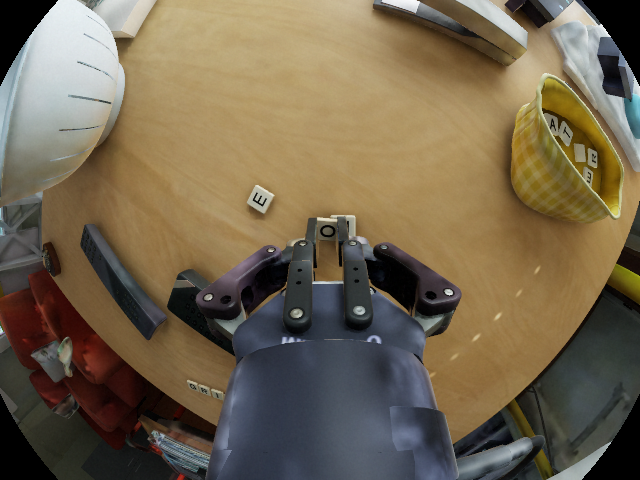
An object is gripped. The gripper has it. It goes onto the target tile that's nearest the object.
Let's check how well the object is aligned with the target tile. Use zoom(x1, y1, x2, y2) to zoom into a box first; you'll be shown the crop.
zoom(270, 190, 370, 290)
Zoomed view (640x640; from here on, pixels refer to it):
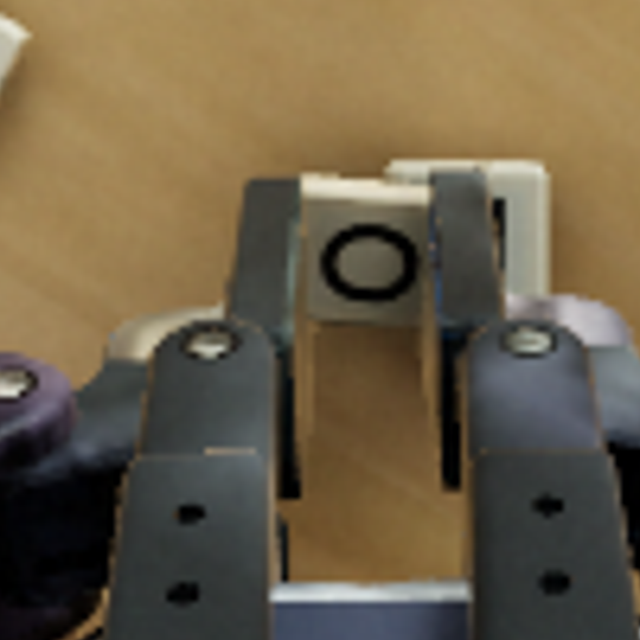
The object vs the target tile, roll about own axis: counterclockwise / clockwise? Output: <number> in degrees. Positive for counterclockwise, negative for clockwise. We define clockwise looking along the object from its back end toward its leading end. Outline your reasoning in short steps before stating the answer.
Across its leading end, its midline runs from [292, 240] to [445, 254]
Matched to the target tile, that would run from [292, 249] to [446, 245]
So it's rolled about 8° clockwise
Answer: -8
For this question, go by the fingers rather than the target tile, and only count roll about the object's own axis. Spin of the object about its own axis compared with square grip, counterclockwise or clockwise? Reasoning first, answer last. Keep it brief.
Across its leading end, its midline runs from [292, 240] to [445, 254]
Square in the fingers, that would run from [292, 248] to [446, 245]
So it's rolled about 7° clockwise
Answer: clockwise
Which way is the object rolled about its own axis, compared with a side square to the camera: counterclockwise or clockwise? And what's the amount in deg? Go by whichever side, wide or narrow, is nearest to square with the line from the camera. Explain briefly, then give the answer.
Across its leading end, its midline runs from [292, 240] to [445, 254]
Square to the camera, that would run from [292, 247] to [446, 246]
So it's rolled about 7° clockwise
Answer: clockwise, 7°
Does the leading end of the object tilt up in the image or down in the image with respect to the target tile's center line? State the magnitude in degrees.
Unclear from this view: somewhere between 41° up and 5° down. I'd look again from closer, or from another side.
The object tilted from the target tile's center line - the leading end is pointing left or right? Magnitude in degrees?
Hard to tell from this view: somewhere between 10° left and 35° right. I'd look again from closer, or from another side.
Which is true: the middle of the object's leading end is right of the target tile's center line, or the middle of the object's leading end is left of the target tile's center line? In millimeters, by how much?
left, 12.4 mm
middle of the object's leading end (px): [369, 247]
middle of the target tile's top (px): [471, 242]
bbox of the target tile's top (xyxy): [394, 167, 547, 316]
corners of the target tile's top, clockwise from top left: [394, 167], [547, 167], [546, 316], [396, 315]
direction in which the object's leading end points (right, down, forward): [0.02, -0.53, 0.85]
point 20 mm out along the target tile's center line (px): [468, 281]
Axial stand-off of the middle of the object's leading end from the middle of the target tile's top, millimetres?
Hard to tell when looking along the axis: roughly 0 to 11 mm. A look from the side would settle it.
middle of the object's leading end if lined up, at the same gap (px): [470, 249]
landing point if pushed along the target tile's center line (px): [371, 240]
